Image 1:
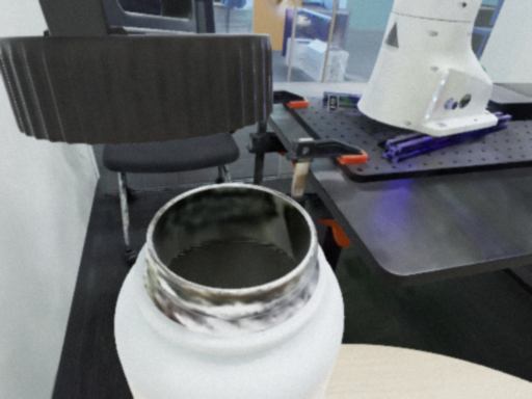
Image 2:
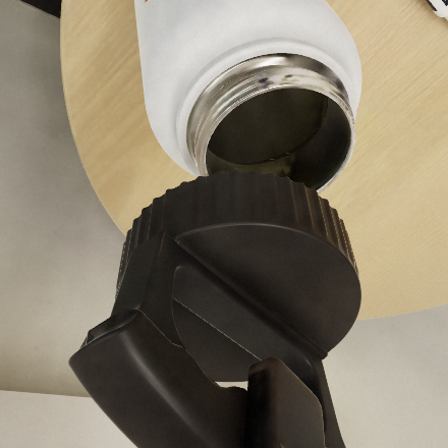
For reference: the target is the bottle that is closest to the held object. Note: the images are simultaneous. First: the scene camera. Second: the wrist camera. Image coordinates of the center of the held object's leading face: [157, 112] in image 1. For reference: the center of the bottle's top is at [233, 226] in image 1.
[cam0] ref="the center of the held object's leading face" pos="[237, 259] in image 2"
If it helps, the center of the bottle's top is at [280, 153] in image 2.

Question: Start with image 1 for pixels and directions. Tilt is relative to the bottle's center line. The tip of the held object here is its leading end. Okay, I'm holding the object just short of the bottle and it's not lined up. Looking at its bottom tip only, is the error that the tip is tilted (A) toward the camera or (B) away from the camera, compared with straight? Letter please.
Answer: A

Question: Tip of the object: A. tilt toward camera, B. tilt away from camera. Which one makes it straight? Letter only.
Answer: B

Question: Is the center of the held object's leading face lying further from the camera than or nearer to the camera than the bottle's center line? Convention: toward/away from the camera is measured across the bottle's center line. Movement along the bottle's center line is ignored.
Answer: further

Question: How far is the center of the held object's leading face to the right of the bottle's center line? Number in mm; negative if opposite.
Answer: -21.6
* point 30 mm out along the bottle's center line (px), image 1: [234, 147]
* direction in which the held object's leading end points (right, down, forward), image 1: [0.01, 0.90, 0.44]
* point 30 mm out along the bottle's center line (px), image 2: [304, 212]
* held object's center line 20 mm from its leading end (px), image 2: [240, 312]
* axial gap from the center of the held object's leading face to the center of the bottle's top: 36.3 mm
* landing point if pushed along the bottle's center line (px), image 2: [217, 181]
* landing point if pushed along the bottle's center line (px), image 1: [170, 210]

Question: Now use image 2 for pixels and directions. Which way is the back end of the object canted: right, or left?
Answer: It's canted left.

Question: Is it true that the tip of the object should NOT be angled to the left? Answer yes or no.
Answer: no

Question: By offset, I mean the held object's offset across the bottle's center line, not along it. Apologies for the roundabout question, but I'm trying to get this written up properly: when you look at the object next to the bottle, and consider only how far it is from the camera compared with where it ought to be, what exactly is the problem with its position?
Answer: It's too far from the camera

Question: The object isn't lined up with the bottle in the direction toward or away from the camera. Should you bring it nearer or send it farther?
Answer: Nearer

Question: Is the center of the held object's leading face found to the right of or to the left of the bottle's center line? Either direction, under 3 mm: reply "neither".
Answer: left

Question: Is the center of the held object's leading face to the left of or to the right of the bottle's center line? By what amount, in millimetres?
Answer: 24.5 mm left
